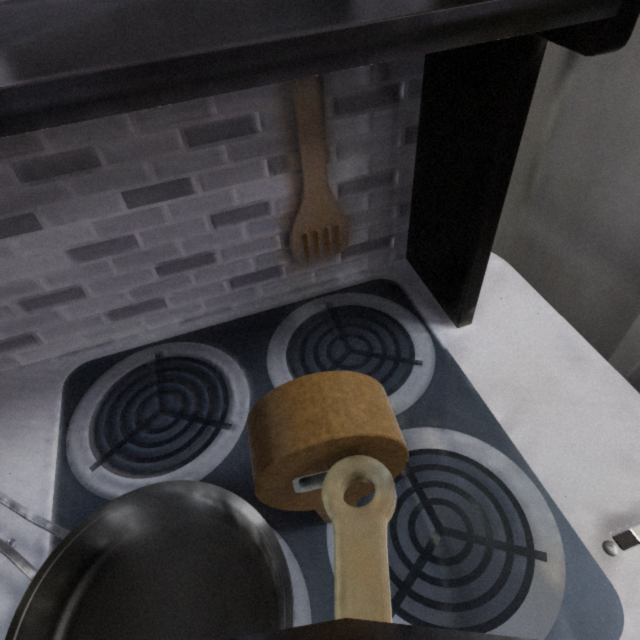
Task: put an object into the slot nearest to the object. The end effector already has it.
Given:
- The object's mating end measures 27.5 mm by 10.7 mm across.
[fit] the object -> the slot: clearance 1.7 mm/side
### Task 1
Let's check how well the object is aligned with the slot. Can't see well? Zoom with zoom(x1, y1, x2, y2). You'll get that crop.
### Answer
zoom(190, 310, 510, 630)
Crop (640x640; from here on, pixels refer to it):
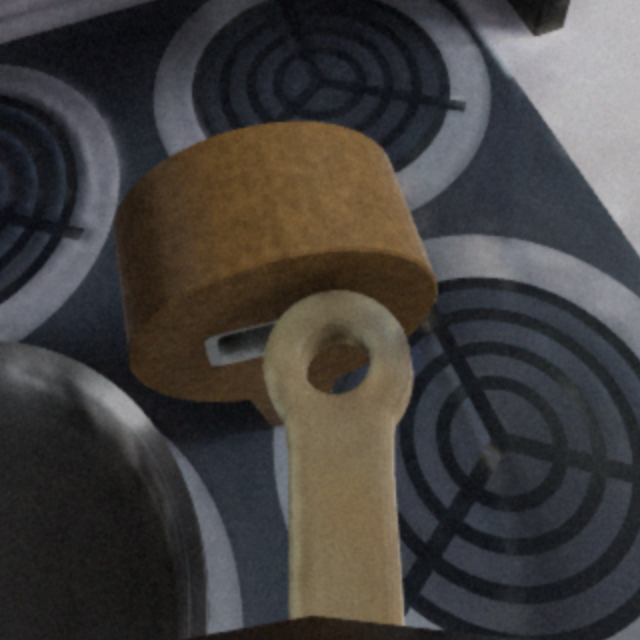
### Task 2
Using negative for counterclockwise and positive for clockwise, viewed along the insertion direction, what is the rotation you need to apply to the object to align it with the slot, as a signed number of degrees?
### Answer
+7°
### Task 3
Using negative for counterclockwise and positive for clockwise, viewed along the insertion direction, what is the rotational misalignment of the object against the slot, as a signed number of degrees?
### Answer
-7°
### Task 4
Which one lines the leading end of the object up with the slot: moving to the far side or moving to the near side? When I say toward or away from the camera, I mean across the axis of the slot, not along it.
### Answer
far side
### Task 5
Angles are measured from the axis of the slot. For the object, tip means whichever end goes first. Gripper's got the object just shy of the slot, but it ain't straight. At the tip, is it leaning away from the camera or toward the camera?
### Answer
Away
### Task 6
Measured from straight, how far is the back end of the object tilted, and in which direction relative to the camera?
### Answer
3°, toward the camera
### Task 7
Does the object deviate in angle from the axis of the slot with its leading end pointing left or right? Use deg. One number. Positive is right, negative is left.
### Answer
14
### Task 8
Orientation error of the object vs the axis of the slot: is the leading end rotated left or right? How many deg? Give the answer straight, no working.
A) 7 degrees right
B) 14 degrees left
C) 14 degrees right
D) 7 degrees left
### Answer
C
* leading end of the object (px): [336, 298]
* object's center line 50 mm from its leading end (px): [345, 593]
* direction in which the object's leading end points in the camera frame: [0.03, -0.72, 0.69]
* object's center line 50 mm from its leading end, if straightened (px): [422, 585]
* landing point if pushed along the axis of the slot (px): [330, 278]
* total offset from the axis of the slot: 23.4 mm
